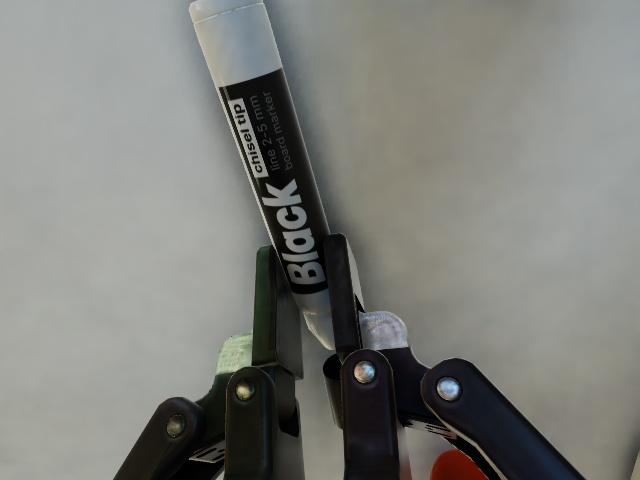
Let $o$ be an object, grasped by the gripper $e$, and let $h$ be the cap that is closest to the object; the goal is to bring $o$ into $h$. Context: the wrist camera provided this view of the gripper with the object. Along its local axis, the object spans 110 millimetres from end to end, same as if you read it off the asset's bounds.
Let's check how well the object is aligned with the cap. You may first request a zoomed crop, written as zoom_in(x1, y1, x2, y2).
zoom_in(220, 210, 430, 420)
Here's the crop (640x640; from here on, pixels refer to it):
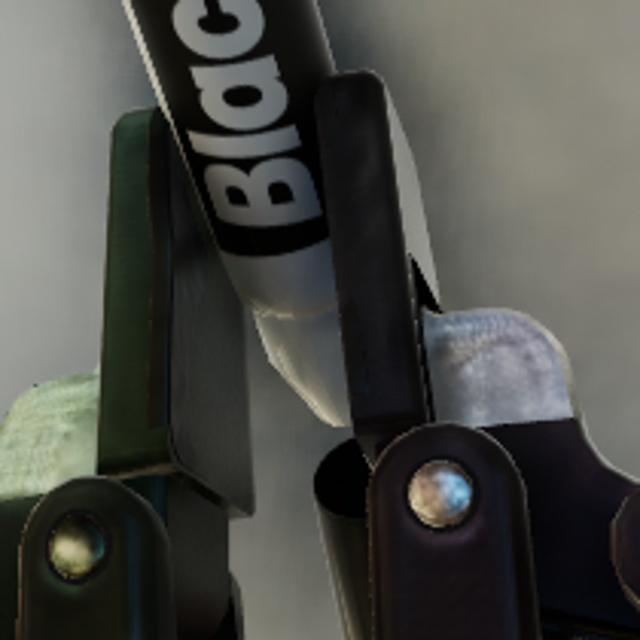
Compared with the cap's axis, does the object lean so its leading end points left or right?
right
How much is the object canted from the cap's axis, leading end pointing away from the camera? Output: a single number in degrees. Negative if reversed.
2.7
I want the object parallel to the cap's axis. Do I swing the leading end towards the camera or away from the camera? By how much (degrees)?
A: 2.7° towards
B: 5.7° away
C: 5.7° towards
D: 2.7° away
A
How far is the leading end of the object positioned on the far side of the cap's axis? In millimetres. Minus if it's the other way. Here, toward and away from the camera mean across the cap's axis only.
-0.2
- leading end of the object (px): [350, 401]
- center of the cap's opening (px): [373, 473]
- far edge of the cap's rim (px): [362, 434]
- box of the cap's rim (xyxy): [314, 431, 434, 519]
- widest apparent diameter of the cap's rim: 122 px
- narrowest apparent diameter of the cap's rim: 83 px
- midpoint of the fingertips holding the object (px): [269, 132]
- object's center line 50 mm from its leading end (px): [227, 22]
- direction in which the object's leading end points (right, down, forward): [0.26, 0.85, 0.45]
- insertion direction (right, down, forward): [0.24, 0.88, 0.41]
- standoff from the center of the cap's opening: 11.3 mm
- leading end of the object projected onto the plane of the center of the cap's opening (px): [371, 475]
